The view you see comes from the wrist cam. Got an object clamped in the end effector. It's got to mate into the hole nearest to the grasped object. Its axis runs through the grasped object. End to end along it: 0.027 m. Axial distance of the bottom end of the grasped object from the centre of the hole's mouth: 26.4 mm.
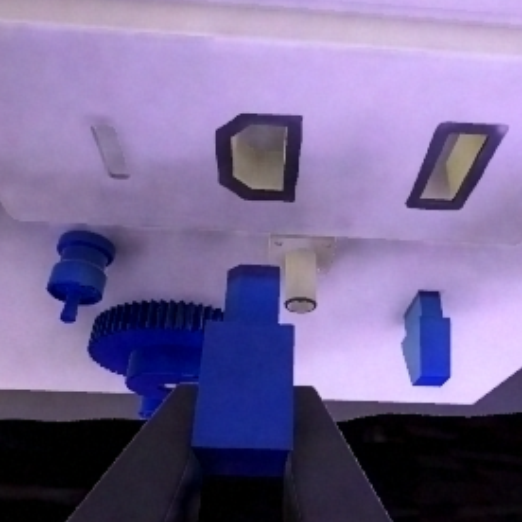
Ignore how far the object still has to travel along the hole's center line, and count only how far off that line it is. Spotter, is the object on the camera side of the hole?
No

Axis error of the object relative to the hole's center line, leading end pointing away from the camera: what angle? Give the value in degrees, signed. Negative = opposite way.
0
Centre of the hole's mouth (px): (258, 161)
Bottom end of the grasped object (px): (253, 290)
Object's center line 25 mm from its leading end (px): (243, 451)
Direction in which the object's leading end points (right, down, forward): [0.01, -0.85, 0.53]
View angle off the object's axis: 62 degrees
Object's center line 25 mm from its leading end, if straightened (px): (242, 451)
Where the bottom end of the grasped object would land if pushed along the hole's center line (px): (261, 168)
